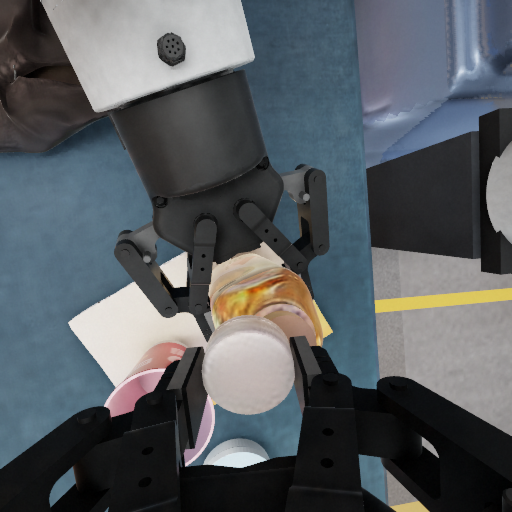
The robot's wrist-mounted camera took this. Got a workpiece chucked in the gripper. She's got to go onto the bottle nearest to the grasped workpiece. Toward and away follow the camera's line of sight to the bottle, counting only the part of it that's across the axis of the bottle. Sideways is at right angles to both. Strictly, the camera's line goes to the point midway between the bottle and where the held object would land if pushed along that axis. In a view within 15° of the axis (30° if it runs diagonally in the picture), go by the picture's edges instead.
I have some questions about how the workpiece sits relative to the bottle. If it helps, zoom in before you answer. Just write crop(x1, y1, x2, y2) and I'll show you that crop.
crop(130, 232, 410, 512)
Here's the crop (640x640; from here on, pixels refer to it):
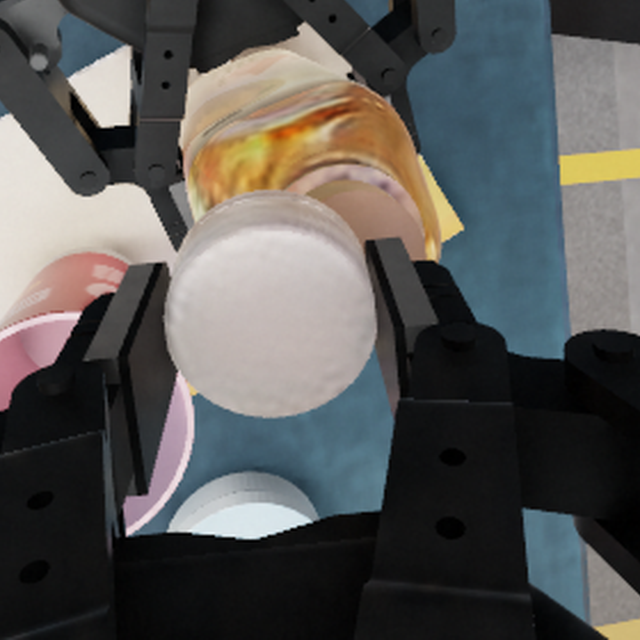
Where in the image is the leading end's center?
(270, 279)
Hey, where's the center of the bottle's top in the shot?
(355, 266)
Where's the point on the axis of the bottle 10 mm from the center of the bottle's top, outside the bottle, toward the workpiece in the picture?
(367, 284)
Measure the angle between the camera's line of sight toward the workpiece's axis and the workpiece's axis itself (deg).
30°
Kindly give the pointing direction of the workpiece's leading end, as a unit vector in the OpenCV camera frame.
[-0.02, -0.23, 0.97]
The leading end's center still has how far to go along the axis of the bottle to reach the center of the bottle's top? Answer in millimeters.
5.5 mm
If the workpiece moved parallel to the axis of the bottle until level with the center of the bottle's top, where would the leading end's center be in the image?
(267, 269)
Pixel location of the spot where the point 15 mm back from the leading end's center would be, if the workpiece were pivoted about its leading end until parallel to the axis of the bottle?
(281, 310)
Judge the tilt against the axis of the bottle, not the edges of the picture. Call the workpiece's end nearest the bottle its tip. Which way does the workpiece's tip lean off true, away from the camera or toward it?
Toward
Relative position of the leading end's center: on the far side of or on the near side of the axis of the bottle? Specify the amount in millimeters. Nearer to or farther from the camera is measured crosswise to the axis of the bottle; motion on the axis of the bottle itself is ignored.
near side, 8.7 mm
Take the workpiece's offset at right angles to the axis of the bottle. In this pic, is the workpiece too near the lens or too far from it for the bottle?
Too near
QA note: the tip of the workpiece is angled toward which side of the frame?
Right
